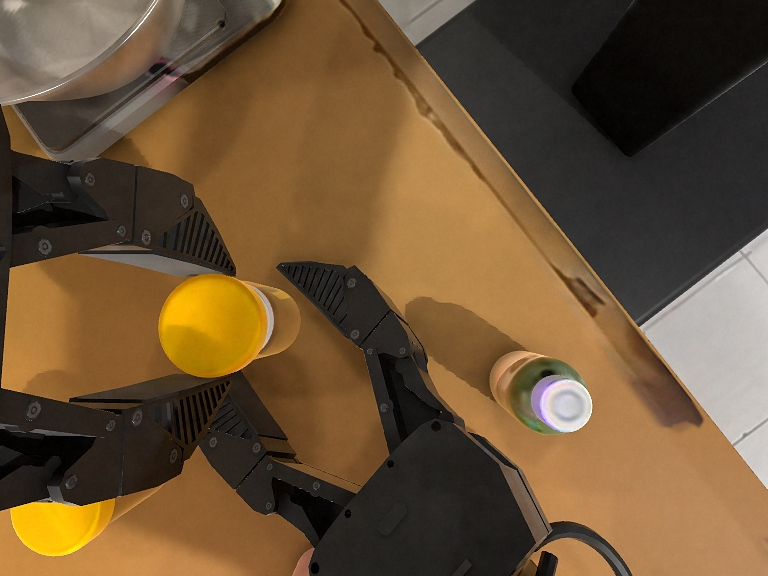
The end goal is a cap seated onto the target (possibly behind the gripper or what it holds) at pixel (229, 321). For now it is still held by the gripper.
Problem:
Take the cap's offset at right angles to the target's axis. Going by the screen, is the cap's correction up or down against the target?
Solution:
The correction is up on the screen.
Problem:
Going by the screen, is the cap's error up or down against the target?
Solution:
The error is down on the screen.
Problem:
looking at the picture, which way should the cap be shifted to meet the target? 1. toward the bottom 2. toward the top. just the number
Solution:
2
